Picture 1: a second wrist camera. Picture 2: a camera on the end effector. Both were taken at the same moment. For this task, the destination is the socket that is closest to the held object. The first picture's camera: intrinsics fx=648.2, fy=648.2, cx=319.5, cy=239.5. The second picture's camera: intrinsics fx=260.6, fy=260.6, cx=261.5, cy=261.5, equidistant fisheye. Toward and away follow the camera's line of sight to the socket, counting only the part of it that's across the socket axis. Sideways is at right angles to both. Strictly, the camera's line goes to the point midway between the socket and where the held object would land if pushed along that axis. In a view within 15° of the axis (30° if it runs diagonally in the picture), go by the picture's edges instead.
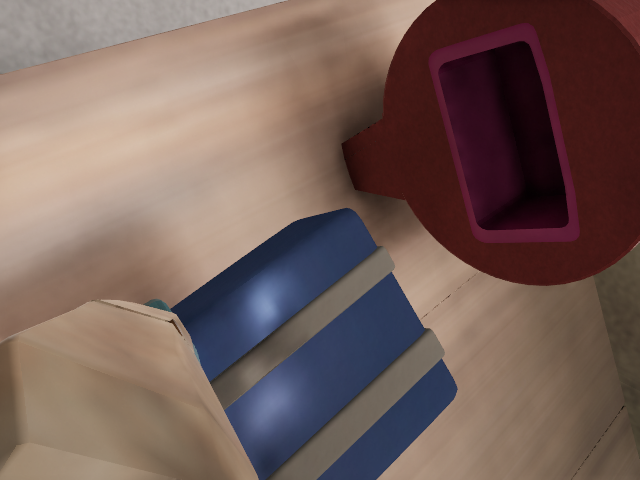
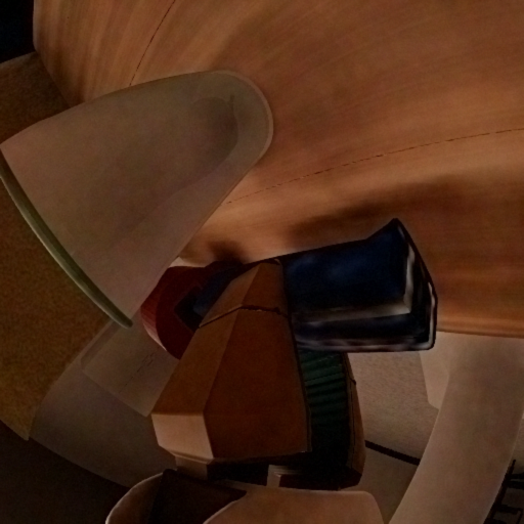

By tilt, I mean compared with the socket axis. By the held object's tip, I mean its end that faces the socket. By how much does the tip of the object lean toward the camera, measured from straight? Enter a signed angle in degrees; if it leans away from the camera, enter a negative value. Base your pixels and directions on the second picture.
-6°
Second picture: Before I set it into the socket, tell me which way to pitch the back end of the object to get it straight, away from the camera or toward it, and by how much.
Away from the camera by 6°
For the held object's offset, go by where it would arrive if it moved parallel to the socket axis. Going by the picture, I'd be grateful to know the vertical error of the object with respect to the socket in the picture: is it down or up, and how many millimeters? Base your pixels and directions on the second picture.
Up, 10.7 mm
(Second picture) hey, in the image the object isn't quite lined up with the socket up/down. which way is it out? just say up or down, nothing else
up
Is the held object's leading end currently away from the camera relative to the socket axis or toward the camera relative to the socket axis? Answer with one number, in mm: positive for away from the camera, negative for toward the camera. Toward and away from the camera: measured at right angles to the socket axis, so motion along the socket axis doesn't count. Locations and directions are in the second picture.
-19.7
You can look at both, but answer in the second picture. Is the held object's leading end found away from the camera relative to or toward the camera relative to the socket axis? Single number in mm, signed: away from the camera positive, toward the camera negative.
-19.7
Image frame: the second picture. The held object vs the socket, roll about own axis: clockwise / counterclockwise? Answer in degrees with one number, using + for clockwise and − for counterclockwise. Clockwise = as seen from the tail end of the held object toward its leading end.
-9
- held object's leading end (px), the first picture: (379, 300)
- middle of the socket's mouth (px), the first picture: (502, 143)
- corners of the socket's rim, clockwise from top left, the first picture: (435, 65), (531, 37), (573, 227), (478, 230)
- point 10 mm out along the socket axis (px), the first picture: (485, 152)
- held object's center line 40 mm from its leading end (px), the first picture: (263, 397)
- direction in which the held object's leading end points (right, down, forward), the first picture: [0.72, -0.53, 0.45]
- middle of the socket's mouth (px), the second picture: (202, 317)
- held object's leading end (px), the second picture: (228, 313)
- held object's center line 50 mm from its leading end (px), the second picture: (272, 309)
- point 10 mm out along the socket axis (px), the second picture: (207, 319)
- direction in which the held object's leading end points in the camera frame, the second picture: [-0.63, 0.21, 0.75]
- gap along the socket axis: 68.4 mm
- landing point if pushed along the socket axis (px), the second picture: (189, 300)
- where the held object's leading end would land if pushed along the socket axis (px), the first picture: (513, 210)
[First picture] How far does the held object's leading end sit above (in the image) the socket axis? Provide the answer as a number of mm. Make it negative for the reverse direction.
-20.1
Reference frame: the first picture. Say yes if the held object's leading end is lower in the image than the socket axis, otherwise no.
yes
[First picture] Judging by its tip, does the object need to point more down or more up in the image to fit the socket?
down
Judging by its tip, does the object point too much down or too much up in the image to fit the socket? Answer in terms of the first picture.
up
